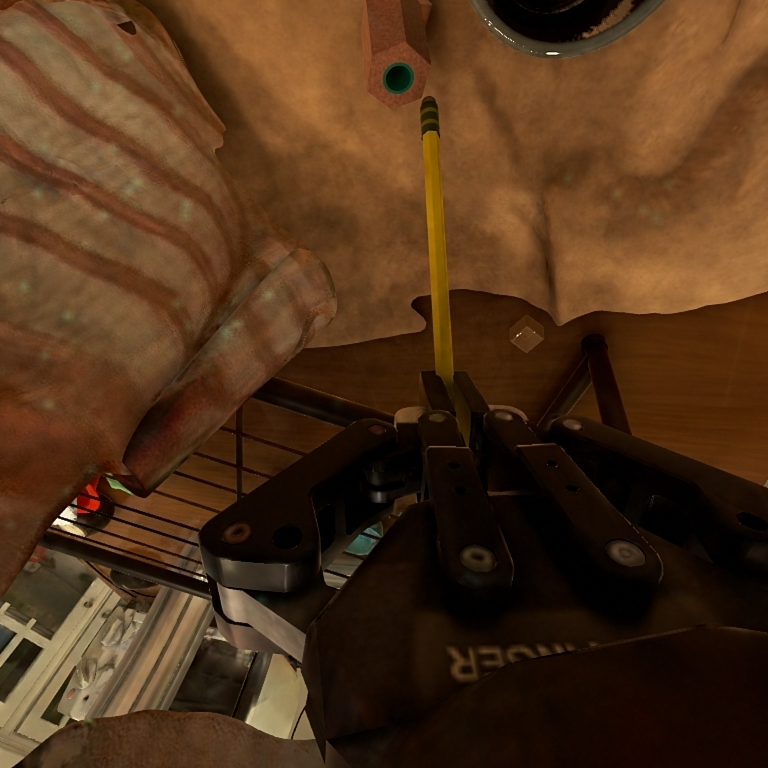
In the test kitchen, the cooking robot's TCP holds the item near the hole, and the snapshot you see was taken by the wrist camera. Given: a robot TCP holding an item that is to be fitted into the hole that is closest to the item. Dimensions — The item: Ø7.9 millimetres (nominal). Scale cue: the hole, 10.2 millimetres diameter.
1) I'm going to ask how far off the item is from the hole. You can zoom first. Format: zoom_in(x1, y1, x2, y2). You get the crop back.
zoom_in(370, 30, 490, 150)
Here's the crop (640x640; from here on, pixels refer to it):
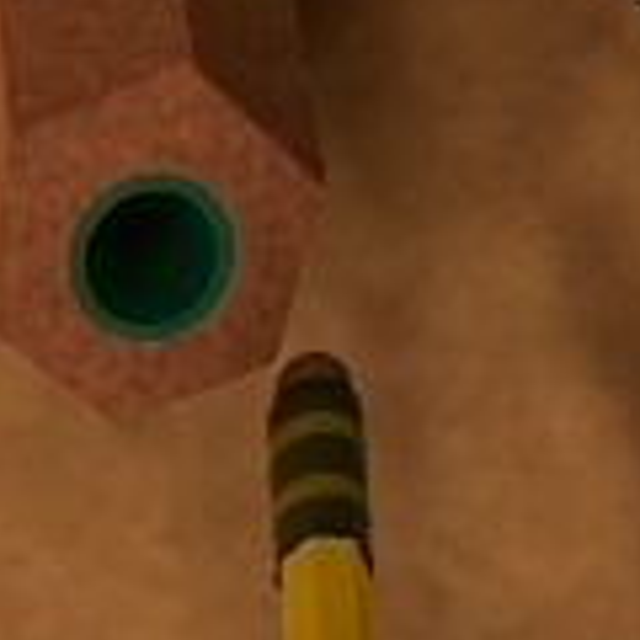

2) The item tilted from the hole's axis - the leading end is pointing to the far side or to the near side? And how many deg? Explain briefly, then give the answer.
Leading end at [312, 376]
20 mm back along its center line: [325, 595]
If it were straight, that would be at [342, 561]
The difference has a component of 32.1 px to the far side
At about 10.83 px/mm, that's 32.1 / 10.83 = 3.0 mm
Its tail end leans asin(3.0 / 20) = 9° that way, so its leading end points to the near side
=> Near side, 9°

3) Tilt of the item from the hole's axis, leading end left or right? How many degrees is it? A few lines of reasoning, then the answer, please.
Leading end at [312, 376]
20 mm back along its center line: [325, 595]
If it were straight, that would be at [342, 561]
The difference has a component of 20.9 px left
At about 13.07 px/mm, that's 20.9 / 13.07 = 1.6 mm
Its tail end leans asin(1.6 / 20) = 5° that way, so its leading end points right
=> Right, 5°

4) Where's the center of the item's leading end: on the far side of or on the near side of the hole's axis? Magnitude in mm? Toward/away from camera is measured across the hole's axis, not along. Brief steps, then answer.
Leading end at [312, 376], hole at [150, 259]
Gap along the axis ≈ 0.4 mm
Pushed straight in, it lands at [311, 373]
Its miss has a component of 151.3 px to the far side
Scale that way ≈ 12.19 px/mm
Offset = 151.3 / 12.19 = 12.4 mm
=> Far side, 12.4 mm
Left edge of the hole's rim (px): [84, 277]
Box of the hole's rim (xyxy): [83, 189, 217, 325]
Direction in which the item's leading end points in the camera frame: [-0.03, -0.98, 0.18]
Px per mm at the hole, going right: 13.3
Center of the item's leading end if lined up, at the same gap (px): [151, 262]
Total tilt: 10°
